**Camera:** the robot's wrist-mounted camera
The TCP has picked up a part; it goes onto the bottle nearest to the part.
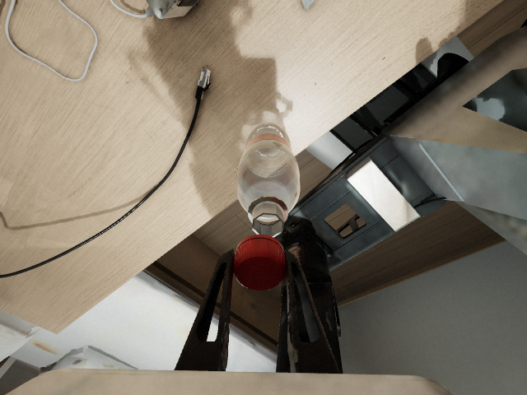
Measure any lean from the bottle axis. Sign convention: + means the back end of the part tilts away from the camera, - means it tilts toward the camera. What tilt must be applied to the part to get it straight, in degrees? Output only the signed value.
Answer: +4
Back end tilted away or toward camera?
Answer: toward
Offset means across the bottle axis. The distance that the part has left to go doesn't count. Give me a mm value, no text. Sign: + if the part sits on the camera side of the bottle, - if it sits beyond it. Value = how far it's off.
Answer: 3.9
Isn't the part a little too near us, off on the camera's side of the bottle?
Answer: Yes
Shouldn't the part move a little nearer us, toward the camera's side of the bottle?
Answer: No
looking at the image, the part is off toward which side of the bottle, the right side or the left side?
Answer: the left side
